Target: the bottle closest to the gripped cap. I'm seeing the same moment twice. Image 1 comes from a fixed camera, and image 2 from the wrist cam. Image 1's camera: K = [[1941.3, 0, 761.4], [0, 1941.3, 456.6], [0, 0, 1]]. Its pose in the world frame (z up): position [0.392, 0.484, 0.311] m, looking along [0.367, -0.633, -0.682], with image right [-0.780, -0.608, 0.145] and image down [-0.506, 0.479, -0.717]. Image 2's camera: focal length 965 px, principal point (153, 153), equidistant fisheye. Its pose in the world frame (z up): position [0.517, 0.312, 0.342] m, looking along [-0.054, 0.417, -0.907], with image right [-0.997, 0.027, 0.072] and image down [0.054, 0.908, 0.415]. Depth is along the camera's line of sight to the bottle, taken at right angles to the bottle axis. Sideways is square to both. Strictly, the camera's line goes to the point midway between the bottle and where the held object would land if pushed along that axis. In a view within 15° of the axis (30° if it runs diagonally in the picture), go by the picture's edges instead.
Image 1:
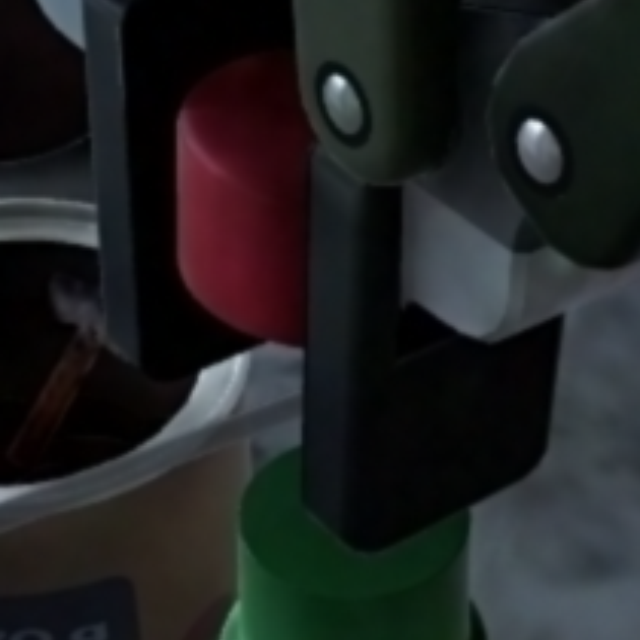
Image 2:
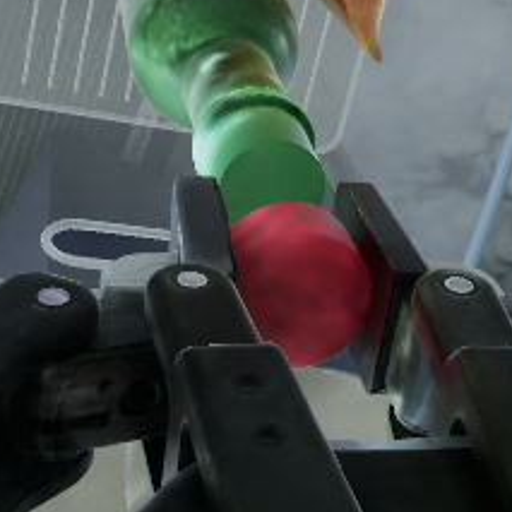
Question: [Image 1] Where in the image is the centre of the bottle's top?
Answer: (355, 512)
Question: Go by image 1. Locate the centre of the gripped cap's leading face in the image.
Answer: (329, 265)
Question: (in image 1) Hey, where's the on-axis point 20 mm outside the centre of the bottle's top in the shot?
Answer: (356, 348)
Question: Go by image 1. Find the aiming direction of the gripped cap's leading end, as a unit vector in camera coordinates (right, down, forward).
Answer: [-0.19, 0.75, 0.63]
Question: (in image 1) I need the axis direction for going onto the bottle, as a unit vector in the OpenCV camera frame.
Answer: [-0.14, 0.72, 0.68]
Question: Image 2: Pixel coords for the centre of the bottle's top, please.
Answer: (272, 191)
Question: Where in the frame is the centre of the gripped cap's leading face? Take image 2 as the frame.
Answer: (283, 267)
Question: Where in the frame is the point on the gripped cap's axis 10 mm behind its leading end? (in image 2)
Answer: (295, 296)
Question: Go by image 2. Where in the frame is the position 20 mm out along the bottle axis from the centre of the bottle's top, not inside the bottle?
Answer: (292, 243)
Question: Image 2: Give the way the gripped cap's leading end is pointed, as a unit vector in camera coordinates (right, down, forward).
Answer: [-0.07, -0.34, 0.94]
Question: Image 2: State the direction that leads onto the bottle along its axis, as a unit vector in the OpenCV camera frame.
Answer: [-0.07, -0.41, 0.91]
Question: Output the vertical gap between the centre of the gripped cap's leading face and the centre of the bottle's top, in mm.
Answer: 27.4
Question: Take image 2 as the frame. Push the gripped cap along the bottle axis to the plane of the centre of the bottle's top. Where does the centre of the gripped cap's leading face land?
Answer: (256, 193)
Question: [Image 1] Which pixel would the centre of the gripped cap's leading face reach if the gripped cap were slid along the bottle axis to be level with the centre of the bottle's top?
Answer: (331, 496)
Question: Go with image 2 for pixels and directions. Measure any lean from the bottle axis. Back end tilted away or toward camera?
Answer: toward
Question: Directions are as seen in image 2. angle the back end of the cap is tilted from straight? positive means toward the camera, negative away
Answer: +4°
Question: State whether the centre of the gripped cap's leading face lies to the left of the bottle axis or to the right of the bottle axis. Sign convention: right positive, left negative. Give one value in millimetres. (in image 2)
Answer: -2.9
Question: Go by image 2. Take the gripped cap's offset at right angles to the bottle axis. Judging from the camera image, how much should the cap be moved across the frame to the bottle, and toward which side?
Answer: 2.9 mm toward the right
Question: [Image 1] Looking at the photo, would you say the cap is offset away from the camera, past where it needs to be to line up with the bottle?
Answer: Yes
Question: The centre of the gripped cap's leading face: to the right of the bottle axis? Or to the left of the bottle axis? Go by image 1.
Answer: Left
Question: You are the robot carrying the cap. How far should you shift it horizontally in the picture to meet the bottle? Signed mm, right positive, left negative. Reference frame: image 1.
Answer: +2.2 mm
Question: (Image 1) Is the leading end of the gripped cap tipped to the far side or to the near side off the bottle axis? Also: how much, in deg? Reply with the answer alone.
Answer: 3° to the near side
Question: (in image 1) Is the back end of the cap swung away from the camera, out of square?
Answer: Yes
